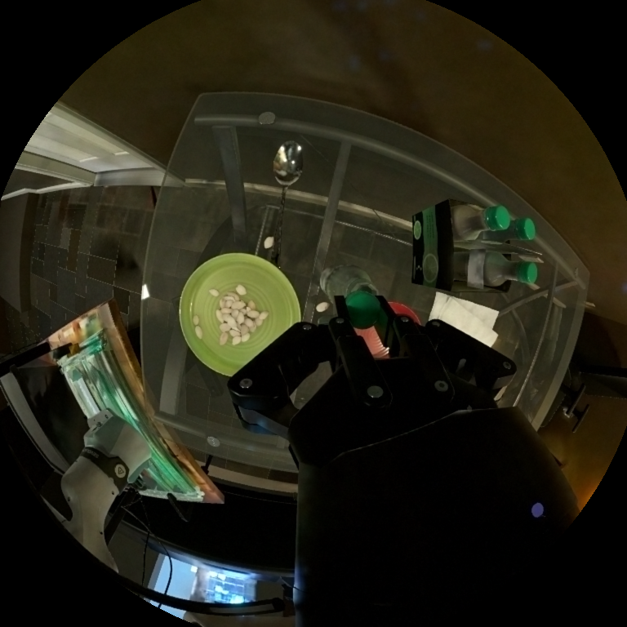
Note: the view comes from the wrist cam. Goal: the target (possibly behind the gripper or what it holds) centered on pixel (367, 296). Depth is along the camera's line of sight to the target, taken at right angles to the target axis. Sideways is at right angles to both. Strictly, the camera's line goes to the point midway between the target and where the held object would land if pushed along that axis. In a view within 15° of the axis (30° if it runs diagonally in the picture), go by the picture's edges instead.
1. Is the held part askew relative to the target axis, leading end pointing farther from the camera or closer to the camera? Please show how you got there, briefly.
If it were straight, the held part would be seen about 18° from end-on
It's seen about 14° from end-on
Its tail end leans 18 - 14 = 4° closer to the camera, so its leading end points farther from the camera
Answer: farther
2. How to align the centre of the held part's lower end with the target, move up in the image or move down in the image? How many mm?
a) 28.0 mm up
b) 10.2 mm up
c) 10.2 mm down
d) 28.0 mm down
b
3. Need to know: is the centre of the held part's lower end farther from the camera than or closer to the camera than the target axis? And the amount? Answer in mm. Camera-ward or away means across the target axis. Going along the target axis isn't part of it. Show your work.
Leading end at (359, 307), target at (367, 296)
Gap along the axis ≈ 10.0 mm
Pushed straight on, it lands at (355, 305)
Its miss has a component of 4.9 px closer to the camera
Scale that way ≈ 1.23 px/mm
Offset = 4.9 / 1.23 = 4.0 mm
Answer: closer, 4.0 mm
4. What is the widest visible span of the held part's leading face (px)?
35 px
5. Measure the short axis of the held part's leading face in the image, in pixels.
34 px
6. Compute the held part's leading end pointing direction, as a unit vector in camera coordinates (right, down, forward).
[0.01, -0.18, 0.98]
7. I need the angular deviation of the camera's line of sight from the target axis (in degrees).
18°
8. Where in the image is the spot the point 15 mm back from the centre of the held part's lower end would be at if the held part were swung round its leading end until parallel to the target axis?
(364, 311)
